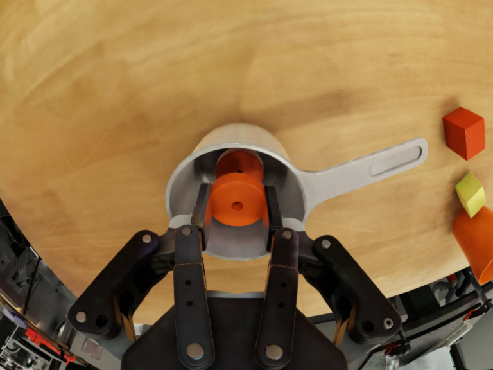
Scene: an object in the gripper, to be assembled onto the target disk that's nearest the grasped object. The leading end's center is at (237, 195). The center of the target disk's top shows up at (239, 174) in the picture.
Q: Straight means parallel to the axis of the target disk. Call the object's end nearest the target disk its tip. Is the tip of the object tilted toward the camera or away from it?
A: toward
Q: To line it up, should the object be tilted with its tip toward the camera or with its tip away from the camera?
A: Tilt it 5° with its tip away from the camera.
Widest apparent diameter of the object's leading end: 57 px
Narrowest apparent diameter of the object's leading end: 44 px
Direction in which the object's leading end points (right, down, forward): [-0.01, -0.59, 0.81]
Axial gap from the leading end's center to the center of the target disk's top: 28.7 mm
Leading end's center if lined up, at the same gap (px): (237, 195)
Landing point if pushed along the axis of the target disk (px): (239, 174)
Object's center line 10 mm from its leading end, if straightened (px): (236, 205)
